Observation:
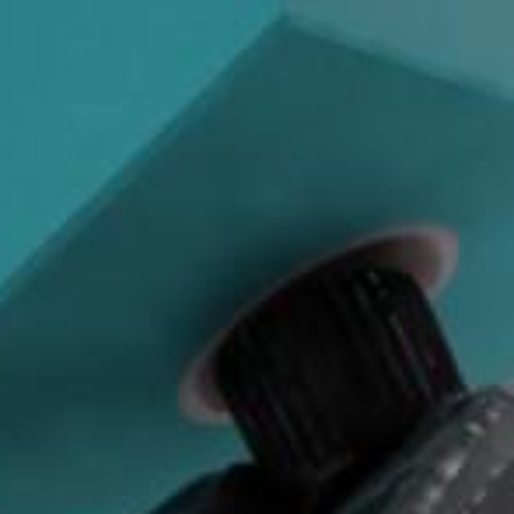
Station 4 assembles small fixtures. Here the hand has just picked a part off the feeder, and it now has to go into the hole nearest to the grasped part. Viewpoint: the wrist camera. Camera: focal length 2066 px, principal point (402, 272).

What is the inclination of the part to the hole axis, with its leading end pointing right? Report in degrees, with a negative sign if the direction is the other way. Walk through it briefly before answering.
Leading end at (314, 327)
10 mm back along its center line: (373, 449)
If it were straight, that would be at (387, 442)
The difference has a component of 15.6 px left
At about 14.57 px/mm, that's 15.6 / 14.57 = 1.1 mm
Its back end leans asin(1.1 / 10) = 6° that way, so its leading end points right
Final answer: 6

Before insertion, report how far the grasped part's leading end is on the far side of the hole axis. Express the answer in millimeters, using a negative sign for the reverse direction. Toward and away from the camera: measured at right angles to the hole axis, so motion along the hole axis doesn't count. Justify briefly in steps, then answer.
Leading end at (314, 327), hole at (321, 326)
Gap along the axis ≈ 3.3 mm
Pushed straight in, it lands at (291, 290)
Its miss has a component of 46.3 px to the near side
Scale that way ≈ 4.95 px/mm
Offset = 46.3 / 4.95 = 9.4 mm
Final answer: -9.4

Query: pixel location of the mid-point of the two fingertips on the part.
(349, 400)

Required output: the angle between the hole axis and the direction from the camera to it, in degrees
69

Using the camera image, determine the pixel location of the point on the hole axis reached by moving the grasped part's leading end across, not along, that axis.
(343, 361)

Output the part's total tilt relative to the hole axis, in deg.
6
